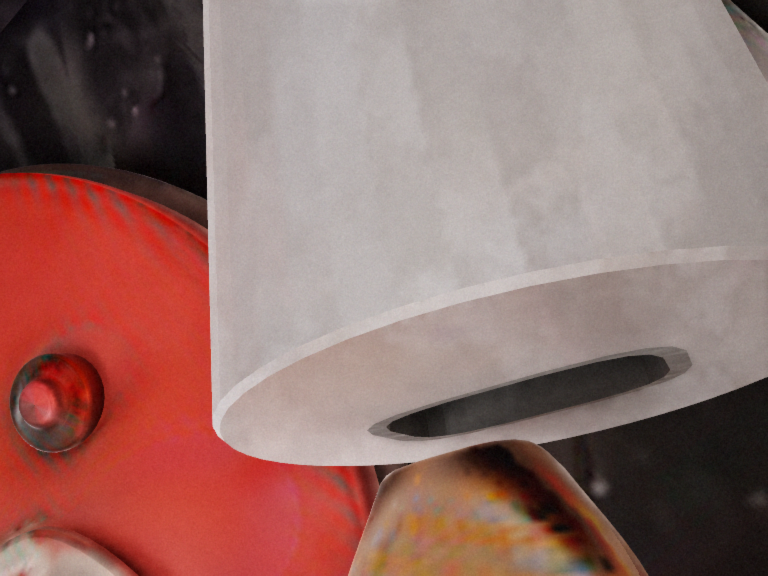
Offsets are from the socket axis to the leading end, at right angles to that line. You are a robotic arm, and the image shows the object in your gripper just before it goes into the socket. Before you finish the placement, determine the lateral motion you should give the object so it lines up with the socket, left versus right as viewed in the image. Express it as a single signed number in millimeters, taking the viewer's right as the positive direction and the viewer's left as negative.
+6.5 mm

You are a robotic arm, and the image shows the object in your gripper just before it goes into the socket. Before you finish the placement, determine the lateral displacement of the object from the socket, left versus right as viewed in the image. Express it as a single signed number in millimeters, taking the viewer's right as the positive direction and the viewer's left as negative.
-6.5 mm

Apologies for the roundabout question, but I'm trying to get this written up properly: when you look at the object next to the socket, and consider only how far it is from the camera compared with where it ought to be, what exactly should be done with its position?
Move it farther from the camera

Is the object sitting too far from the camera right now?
No

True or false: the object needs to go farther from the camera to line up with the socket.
True

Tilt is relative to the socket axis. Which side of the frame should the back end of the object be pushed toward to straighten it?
Right

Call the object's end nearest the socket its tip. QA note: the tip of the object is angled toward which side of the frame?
Right

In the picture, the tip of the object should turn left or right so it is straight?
left

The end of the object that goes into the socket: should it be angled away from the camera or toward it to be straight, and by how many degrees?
Toward the camera, 14°
